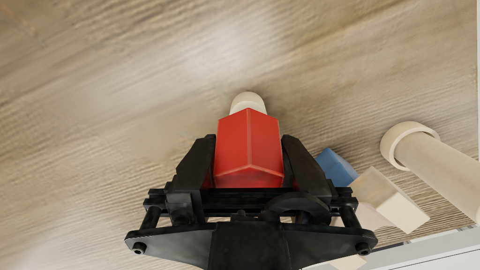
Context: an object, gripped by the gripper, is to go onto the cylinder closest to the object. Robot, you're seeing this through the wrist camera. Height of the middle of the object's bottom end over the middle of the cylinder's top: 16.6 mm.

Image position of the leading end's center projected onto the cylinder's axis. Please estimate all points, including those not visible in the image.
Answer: [248, 127]
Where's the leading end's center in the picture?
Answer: [248, 129]
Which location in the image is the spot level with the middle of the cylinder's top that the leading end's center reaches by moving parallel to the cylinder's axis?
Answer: [247, 121]
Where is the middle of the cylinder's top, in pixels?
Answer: [248, 119]
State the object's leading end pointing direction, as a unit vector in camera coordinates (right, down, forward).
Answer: [0.01, -0.80, 0.59]
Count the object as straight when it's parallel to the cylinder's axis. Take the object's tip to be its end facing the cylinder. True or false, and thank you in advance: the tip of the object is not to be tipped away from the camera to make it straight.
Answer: False
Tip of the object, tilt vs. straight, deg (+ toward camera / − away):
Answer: 30.6°
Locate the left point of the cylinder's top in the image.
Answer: [228, 119]
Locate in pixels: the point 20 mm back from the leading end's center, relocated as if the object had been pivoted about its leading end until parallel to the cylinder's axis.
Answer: [248, 142]
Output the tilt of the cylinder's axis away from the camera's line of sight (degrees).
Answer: 19.0
